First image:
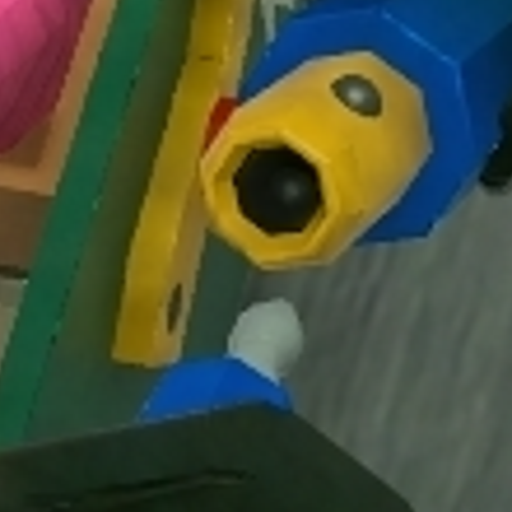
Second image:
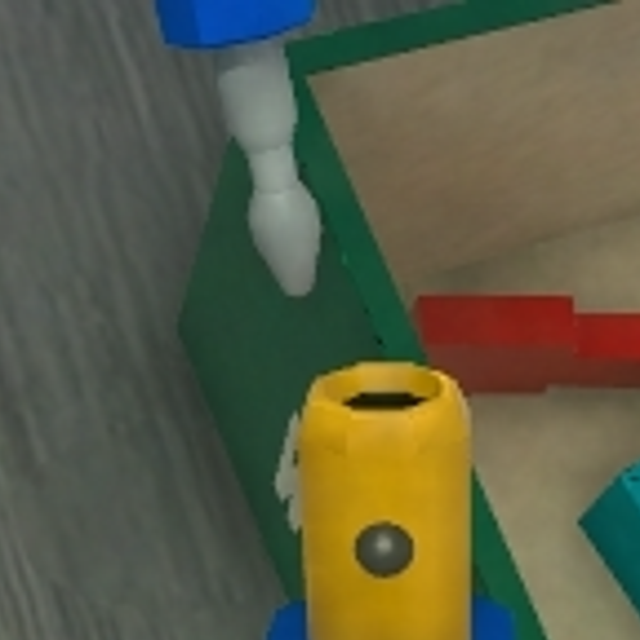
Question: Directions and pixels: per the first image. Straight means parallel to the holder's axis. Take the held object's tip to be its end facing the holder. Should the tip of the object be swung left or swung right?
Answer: It should be swung right.

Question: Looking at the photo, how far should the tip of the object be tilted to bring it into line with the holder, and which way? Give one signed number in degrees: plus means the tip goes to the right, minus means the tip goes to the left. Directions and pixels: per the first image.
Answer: 7°

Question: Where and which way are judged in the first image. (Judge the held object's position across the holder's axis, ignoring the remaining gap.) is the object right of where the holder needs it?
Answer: yes

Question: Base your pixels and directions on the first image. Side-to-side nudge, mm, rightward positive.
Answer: -2.7 mm

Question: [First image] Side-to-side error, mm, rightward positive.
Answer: 2.7 mm

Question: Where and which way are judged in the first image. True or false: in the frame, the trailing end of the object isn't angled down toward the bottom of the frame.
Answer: False

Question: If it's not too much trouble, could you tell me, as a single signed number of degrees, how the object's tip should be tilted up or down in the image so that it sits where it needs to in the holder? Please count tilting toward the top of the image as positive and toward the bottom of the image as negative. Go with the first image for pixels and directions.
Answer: -3°

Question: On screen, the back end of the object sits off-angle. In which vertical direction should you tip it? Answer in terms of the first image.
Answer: Up

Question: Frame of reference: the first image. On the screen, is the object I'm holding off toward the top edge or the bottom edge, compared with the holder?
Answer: bottom

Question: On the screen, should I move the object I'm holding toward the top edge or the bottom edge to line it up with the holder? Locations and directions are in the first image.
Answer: top

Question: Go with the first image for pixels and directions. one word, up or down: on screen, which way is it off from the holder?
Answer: down
